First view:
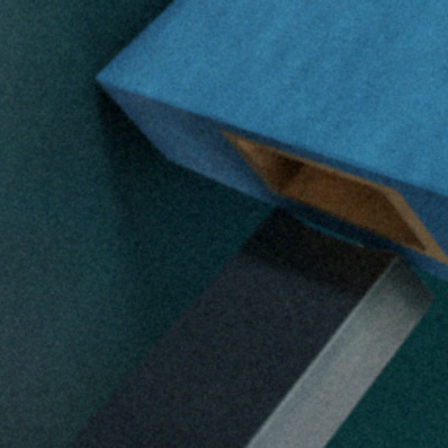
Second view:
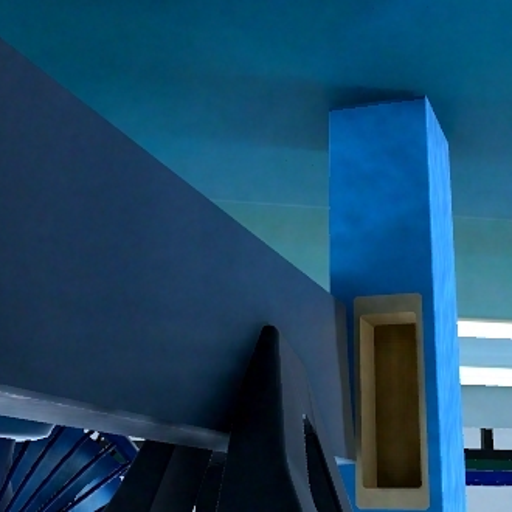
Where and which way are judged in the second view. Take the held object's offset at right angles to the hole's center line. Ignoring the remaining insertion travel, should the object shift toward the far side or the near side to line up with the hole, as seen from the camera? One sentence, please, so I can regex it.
It should shift toward the near side.
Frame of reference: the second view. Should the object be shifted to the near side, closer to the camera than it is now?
Yes
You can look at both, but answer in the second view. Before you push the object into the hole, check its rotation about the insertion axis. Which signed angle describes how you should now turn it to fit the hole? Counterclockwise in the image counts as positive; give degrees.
-3.7°
